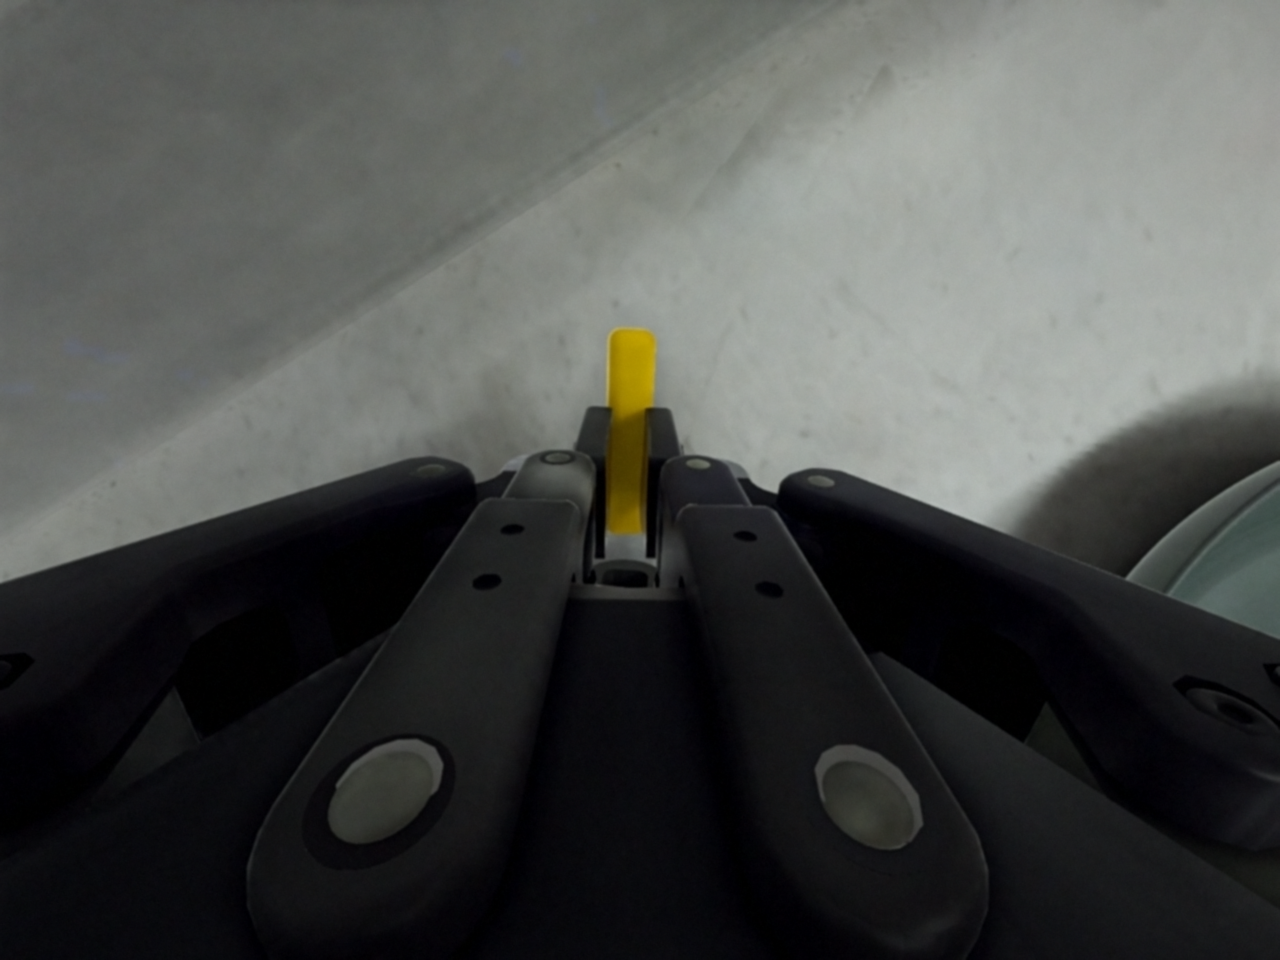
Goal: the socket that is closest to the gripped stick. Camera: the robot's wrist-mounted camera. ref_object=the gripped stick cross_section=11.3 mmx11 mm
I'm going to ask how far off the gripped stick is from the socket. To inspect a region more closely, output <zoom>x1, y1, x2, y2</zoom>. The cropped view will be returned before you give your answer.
<zoom>490, 340, 780, 630</zoom>
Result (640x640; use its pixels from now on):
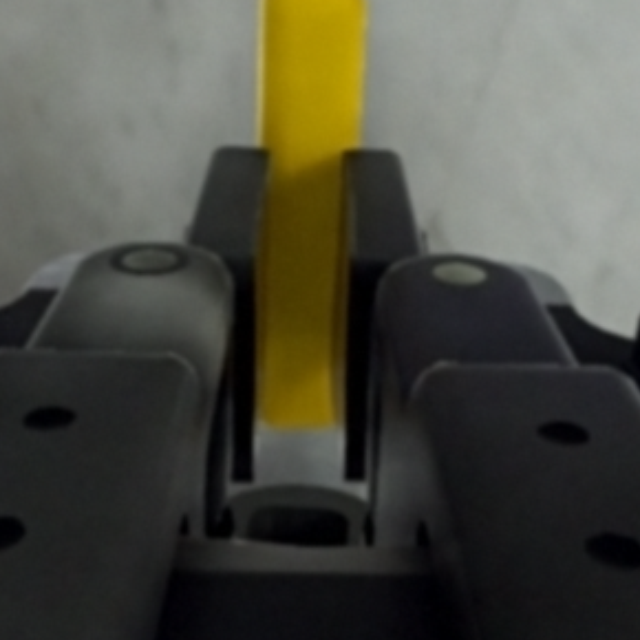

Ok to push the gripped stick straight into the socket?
No. Roll the gripped stick 11° clockwise, as seen from its tail end. Then slide it straight in.

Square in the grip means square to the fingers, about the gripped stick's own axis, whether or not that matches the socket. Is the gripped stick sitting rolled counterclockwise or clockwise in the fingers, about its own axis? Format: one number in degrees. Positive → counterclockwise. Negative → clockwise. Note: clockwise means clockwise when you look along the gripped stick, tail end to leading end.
6

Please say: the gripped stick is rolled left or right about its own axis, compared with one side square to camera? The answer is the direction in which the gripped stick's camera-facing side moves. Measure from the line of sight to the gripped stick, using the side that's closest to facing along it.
Right
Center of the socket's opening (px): (297, 534)
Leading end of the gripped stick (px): (297, 416)
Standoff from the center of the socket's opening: 17 mm
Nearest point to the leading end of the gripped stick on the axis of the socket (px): (301, 417)
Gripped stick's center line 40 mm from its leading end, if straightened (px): (308, 93)
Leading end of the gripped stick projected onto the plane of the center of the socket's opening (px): (293, 532)
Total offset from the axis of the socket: 0 mm
